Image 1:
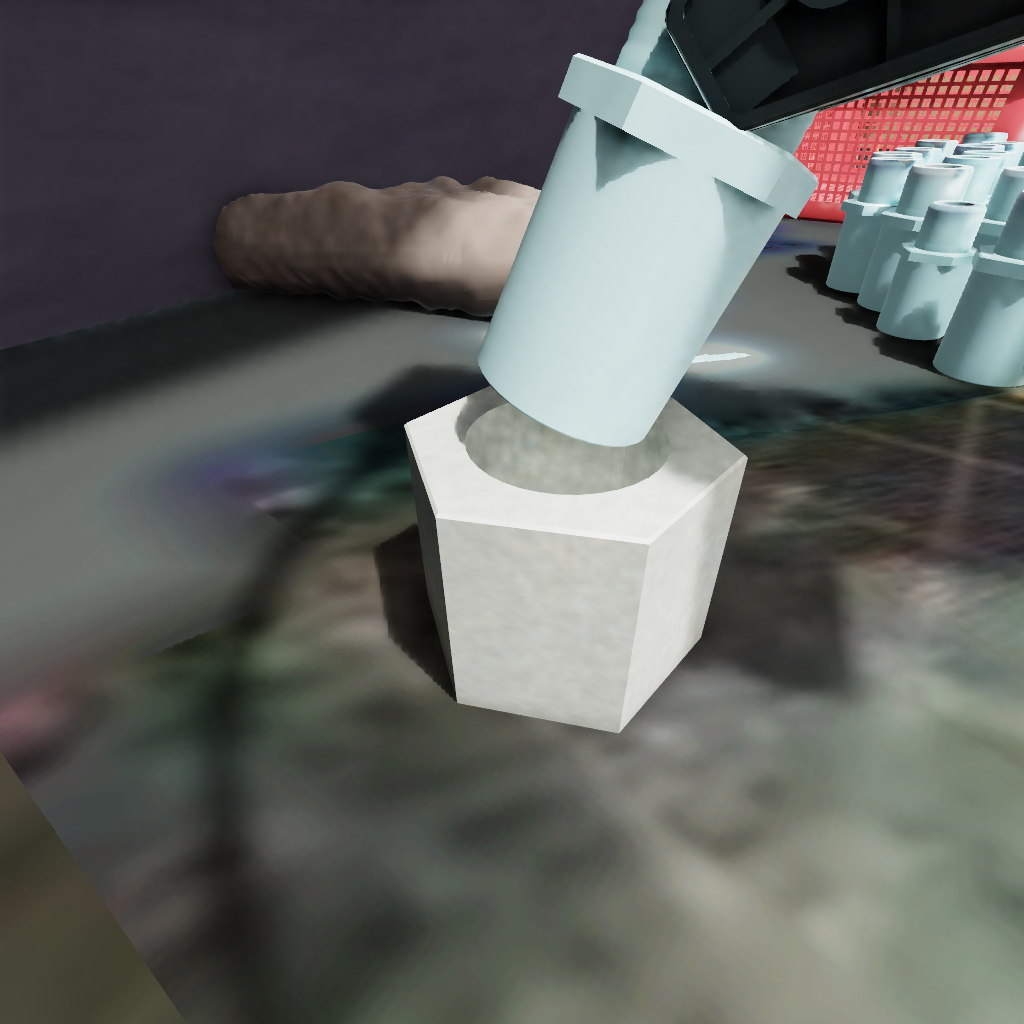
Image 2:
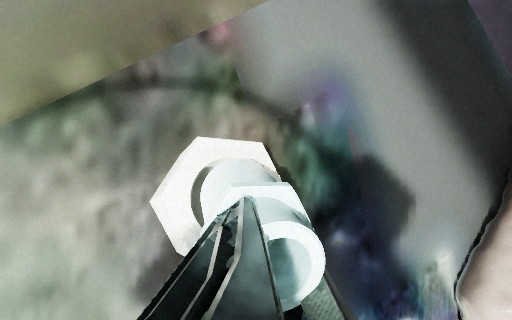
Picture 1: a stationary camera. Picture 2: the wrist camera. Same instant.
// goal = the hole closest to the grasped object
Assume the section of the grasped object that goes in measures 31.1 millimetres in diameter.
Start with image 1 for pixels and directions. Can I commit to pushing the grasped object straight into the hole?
Not yet. Swing the grasped object's tail end 23.1 degrees left, pivoting on its leading end. Then slide it straight in.
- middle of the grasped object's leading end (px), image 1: [563, 392]
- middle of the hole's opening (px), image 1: [566, 437]
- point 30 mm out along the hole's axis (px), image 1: [574, 256]
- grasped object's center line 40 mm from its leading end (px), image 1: [695, 128]
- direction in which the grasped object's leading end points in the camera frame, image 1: [-0.38, 0.74, 0.56]
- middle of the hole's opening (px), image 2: [230, 197]
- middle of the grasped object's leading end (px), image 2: [237, 194]
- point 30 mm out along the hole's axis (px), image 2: [256, 193]
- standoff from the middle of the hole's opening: 8.7 mm
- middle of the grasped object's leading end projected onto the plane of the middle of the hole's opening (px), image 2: [231, 196]
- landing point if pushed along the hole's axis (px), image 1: [561, 437]
